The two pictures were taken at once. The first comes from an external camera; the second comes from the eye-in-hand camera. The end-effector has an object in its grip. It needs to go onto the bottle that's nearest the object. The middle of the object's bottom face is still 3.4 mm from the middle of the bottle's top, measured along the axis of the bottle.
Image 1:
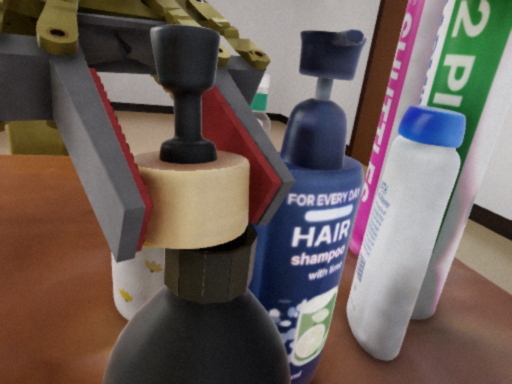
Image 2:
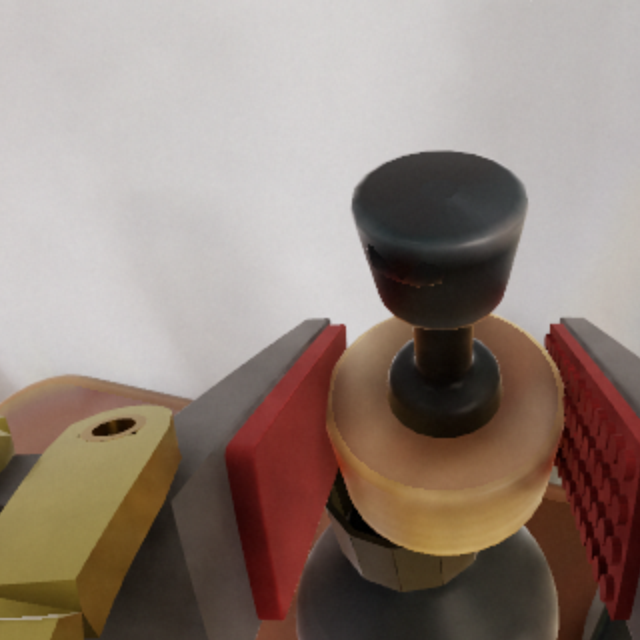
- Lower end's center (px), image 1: (190, 225)
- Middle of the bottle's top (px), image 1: (211, 229)
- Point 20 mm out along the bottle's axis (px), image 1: (216, 174)
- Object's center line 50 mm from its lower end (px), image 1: (186, 61)
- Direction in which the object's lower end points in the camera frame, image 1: [-0.03, 0.96, 0.28]
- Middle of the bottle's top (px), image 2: (403, 474)
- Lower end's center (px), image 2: (446, 462)
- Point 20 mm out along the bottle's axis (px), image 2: (392, 402)
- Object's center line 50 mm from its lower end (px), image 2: (440, 245)
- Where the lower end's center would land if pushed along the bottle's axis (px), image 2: (447, 472)
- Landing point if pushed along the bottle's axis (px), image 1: (190, 234)
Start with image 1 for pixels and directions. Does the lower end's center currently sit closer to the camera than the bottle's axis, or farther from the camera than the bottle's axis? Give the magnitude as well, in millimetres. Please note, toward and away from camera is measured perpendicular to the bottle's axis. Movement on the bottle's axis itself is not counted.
Closer, 4 mm
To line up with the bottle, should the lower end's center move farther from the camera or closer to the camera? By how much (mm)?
Farther, 4 mm
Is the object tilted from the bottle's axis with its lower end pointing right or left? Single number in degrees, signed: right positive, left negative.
4
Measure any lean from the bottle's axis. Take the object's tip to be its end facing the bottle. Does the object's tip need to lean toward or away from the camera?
It needs to lean away from the camera.
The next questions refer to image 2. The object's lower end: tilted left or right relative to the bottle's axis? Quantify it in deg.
0°
